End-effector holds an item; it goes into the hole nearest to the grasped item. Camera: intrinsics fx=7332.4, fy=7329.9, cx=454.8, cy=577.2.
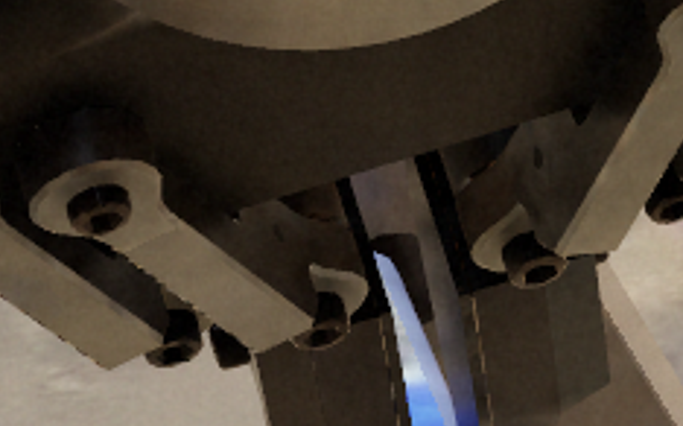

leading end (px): x=359, y=288
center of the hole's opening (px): x=392, y=285
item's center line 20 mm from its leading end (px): x=396, y=377
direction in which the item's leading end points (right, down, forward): [-0.19, -0.47, 0.86]
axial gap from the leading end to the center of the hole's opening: 3.8 mm
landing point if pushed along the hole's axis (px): x=351, y=268
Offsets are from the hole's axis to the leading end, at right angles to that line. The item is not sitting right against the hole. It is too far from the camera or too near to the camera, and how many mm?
Too near to the camera, by 3.6 mm.
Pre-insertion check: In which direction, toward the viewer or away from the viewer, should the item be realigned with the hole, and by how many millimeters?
Away from the viewer, 3.6 mm
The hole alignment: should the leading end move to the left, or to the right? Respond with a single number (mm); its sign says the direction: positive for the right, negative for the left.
3.1
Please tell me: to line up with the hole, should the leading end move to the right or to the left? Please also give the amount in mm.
3.1 mm right
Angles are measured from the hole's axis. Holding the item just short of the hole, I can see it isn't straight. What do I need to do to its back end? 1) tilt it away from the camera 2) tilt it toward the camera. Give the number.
1
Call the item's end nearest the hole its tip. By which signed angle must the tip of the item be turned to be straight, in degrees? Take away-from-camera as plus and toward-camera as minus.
-4.8°
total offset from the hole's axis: 4.8 mm
